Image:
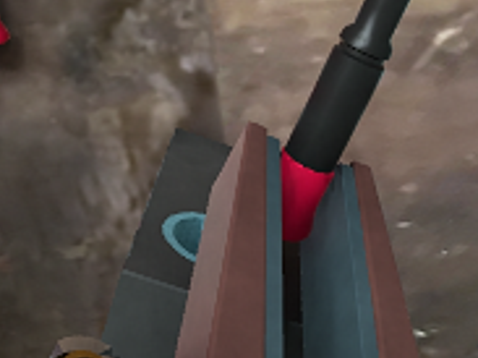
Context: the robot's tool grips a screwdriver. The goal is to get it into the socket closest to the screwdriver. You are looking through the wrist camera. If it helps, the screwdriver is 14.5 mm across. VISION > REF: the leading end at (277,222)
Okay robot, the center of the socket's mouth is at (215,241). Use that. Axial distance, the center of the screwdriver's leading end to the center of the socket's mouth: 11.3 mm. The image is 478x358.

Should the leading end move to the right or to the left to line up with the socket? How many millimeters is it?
10.9 mm left
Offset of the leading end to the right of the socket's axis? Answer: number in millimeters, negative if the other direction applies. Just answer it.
10.9
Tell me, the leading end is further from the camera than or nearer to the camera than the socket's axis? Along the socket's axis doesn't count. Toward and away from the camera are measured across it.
nearer
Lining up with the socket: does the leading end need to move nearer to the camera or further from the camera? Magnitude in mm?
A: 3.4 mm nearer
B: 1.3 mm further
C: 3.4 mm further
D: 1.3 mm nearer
C
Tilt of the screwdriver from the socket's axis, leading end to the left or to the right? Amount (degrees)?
4° left
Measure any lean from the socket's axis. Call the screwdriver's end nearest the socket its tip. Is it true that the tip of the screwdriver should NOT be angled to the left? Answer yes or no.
yes
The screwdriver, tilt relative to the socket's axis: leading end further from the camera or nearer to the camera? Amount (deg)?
1° further
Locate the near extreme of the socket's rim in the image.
(205,261)
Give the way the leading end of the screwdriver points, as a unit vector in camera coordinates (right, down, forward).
[-0.40, 0.87, 0.30]
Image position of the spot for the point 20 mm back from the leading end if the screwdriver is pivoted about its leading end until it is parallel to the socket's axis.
(311,138)
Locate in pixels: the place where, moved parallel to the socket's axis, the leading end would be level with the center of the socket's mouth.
(259,266)
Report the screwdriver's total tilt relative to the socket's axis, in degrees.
4
